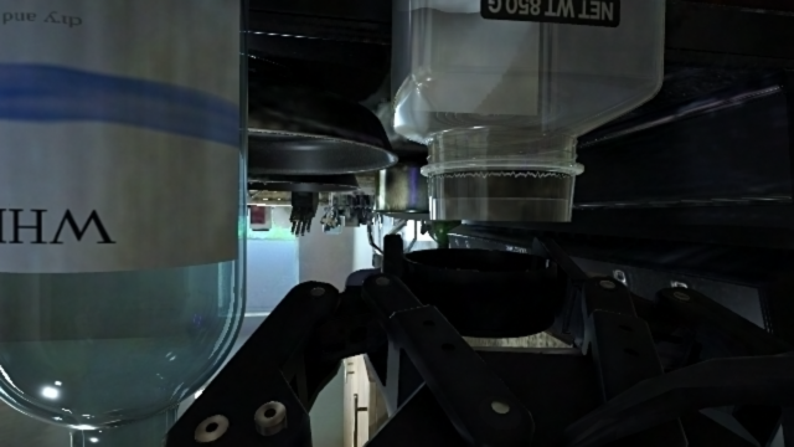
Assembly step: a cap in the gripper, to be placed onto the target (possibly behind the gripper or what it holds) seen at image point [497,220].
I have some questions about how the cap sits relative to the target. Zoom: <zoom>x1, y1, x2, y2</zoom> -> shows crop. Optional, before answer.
<zoom>320, 70, 660, 410</zoom>
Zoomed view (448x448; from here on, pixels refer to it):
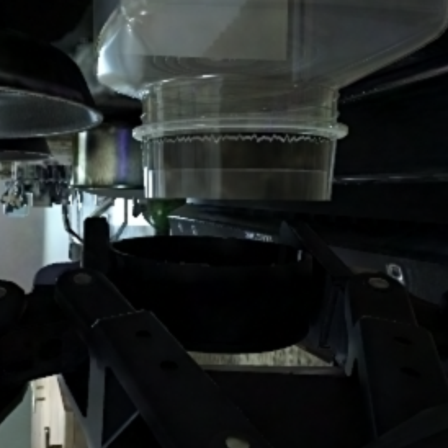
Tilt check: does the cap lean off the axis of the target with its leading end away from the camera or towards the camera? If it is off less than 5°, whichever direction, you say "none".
none
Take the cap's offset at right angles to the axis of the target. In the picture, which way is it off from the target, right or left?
left
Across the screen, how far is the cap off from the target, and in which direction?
7.2 mm to the left
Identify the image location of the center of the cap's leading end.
(205, 248)
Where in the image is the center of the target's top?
(233, 198)
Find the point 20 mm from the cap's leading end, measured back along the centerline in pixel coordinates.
(203, 319)
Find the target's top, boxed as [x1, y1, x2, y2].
[144, 196, 330, 200]
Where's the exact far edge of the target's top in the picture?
(231, 197)
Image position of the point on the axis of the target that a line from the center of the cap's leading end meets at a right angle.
(232, 248)
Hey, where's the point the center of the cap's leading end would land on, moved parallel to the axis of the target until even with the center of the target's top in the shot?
(206, 197)
